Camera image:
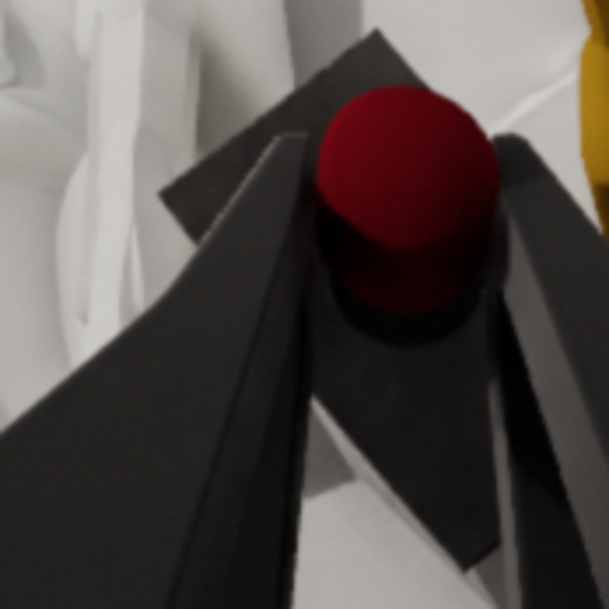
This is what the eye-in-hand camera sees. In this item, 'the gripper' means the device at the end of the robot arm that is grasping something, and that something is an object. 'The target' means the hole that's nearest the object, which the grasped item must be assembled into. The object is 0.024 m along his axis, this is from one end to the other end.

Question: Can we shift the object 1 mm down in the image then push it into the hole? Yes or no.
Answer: No. Tilt the object's rear end 8° left and 3° down in the image, pivoting on its leading end. Then make that move, and slide it straight in.
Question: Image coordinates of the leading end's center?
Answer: (400, 229)
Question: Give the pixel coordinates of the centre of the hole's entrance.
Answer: (401, 266)
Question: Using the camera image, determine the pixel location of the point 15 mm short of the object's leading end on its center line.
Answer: (418, 192)
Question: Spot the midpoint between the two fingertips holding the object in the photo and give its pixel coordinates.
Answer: (400, 181)
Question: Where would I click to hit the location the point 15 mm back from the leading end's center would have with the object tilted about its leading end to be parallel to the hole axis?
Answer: (395, 200)
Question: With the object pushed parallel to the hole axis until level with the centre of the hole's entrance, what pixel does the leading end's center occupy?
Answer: (405, 255)
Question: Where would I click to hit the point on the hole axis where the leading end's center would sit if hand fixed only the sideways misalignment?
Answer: (396, 241)
